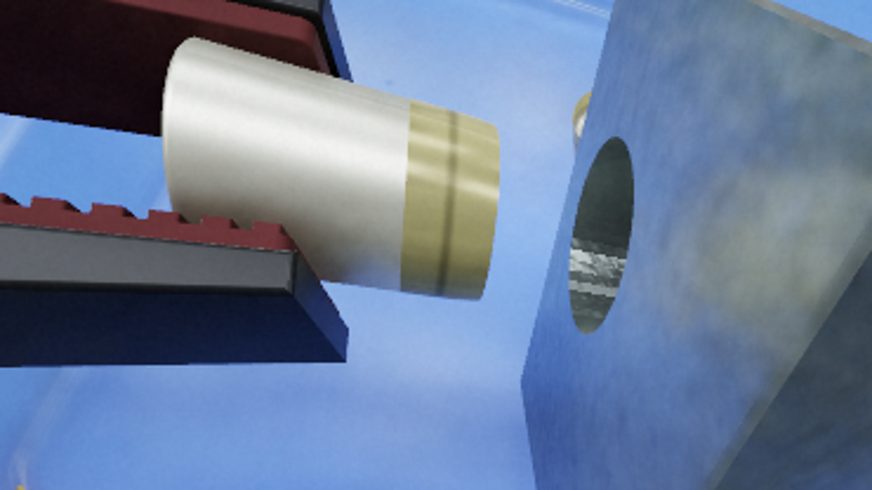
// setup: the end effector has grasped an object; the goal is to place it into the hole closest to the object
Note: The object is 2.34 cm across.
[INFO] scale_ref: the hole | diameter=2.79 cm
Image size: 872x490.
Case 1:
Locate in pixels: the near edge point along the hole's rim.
[628, 246]

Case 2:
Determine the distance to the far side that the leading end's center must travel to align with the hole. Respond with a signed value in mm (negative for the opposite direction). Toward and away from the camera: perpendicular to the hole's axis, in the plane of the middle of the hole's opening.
-1.6

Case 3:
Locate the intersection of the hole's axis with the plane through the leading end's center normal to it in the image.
[485, 216]

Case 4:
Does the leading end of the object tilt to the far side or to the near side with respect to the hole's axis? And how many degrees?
Far side, 1°

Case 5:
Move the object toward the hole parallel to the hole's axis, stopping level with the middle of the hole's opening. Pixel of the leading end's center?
[593, 239]

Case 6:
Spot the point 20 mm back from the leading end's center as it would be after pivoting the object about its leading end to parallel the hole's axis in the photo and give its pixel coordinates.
[310, 179]

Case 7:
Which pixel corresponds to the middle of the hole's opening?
[596, 239]

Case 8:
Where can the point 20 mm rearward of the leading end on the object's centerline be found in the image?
[310, 180]

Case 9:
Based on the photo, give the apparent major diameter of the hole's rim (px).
199 px

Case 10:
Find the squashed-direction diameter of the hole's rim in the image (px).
58 px

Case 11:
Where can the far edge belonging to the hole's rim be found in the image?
[572, 234]

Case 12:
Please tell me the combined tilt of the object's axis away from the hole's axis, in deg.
1°
